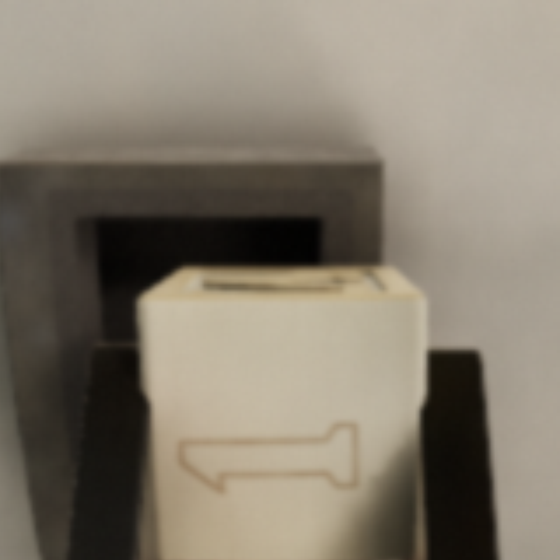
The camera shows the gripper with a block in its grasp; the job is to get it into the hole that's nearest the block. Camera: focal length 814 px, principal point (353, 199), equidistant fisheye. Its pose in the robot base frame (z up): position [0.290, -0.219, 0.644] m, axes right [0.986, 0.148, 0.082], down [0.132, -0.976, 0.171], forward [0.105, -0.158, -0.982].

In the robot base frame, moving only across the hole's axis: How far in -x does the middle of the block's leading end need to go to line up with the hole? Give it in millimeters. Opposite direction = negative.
12.9
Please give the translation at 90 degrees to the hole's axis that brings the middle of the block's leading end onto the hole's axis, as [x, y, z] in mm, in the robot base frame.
[-12.9, 1.8, 0.0]
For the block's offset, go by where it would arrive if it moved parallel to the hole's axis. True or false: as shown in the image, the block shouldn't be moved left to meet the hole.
False
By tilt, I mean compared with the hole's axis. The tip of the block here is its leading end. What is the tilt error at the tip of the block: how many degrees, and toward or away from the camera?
9° away from the camera
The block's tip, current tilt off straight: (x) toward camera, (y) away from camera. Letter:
y
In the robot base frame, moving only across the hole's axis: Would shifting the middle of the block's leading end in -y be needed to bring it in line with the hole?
No
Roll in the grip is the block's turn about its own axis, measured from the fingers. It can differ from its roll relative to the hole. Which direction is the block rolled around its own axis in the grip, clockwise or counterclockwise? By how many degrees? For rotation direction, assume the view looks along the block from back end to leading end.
Counterclockwise, 1 degree
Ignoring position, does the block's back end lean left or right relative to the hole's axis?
Left
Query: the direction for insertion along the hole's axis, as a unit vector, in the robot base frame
[0.00, 0.00, -1.00]
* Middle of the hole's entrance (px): (201, 337)
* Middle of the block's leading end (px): (288, 374)
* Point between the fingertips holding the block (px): (288, 383)
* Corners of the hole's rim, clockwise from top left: (74, 216), (324, 215), (324, 447), (93, 445)
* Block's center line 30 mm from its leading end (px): (284, 440)
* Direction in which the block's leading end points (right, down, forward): [-0.06, -0.02, 1.00]
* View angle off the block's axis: 13 degrees
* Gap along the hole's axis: 5.2 mm
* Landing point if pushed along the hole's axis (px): (288, 360)
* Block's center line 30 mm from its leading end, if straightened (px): (290, 479)
